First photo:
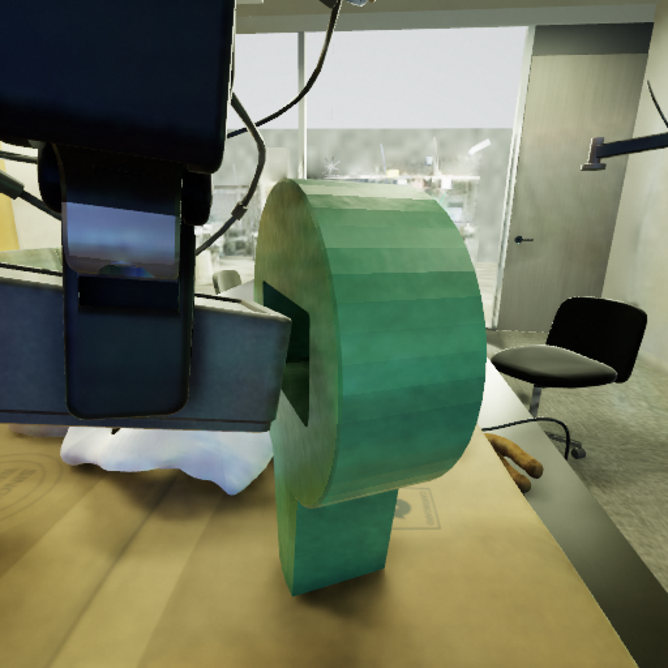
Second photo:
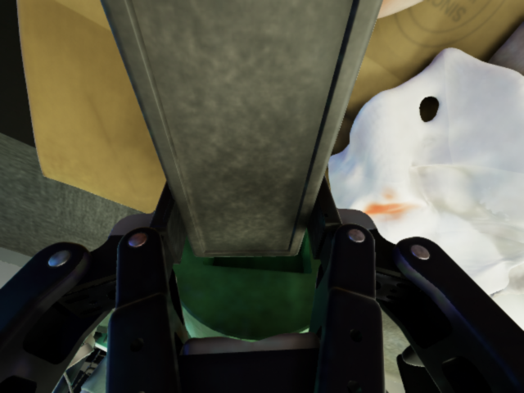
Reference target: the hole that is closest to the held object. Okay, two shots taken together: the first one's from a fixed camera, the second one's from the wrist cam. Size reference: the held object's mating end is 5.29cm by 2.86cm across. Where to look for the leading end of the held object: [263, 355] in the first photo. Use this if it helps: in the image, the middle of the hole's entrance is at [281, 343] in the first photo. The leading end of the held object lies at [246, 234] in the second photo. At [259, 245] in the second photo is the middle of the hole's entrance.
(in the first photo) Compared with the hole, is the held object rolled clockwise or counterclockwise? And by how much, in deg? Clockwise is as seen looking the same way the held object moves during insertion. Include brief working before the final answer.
Across its leading end, its midline runs from [256, 401] to [271, 308]
Matched to the hole, that would run from [255, 399] to [272, 309]
So it's rolled about 6° counterclockwise
Answer: counterclockwise, 6°
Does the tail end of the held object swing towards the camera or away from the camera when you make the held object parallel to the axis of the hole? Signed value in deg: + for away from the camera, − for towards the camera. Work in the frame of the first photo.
3
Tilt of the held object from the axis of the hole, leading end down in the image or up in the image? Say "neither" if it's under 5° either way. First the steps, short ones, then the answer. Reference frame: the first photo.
Leading end at [263, 355]
50 mm back along its center line: [64, 333]
If it were straight, that would be at [64, 373]
The difference has a component of 39.4 px up in the image
At about 4.04 px/mm, that's 39.4 / 4.04 = 9.8 mm
Its tail end leans asin(9.8 / 50) = 11° that way, so its leading end points down in the image
Answer: down
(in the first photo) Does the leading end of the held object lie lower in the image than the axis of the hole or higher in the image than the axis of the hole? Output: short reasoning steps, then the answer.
Leading end at [263, 355], hole at [281, 343]
Gap along the axis ≈ 7.2 mm
Pushed straight in, it lands at [287, 353]
Its miss has a component of 9.7 px down in the image
Scale that way ≈ 3.27 px/mm
Offset = 9.7 / 3.27 = 3.0 mm
Answer: lower
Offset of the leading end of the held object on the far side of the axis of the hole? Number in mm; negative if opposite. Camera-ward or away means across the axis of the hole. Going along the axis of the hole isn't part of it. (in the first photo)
-6.5
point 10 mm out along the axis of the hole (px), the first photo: [249, 346]
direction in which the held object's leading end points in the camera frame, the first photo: [0.92, 0.12, 0.38]
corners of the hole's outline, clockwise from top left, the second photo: [215, 221], [306, 228], [312, 274], [201, 265]
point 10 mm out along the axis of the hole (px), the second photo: [259, 232]
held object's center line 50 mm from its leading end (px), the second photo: [245, 165]
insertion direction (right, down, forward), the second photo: [-0.04, 0.79, 0.61]
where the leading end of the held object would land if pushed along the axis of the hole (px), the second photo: [246, 243]
